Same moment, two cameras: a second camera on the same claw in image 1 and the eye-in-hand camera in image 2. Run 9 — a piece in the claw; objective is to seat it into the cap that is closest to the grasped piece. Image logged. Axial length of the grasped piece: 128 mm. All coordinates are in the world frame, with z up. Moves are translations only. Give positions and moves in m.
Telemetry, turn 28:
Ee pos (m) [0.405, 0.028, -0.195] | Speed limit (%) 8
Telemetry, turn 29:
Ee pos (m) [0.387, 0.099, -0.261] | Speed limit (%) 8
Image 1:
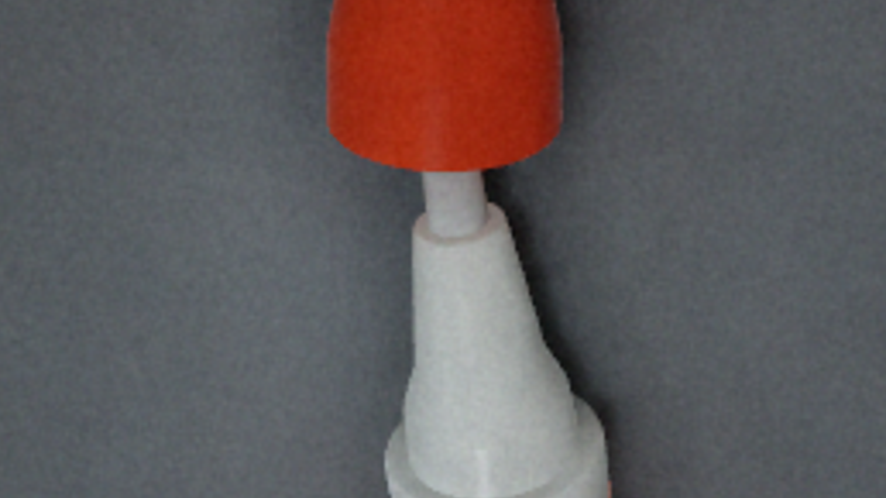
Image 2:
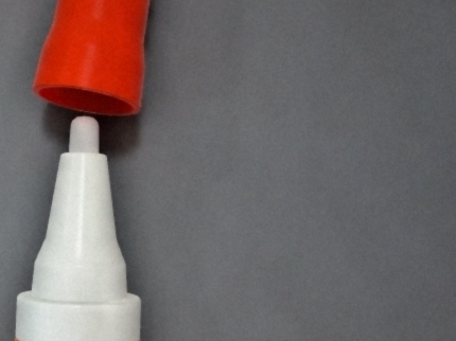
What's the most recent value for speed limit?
8%
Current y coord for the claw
0.099 m
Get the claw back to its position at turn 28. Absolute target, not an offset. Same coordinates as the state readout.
[0.405, 0.028, -0.195]
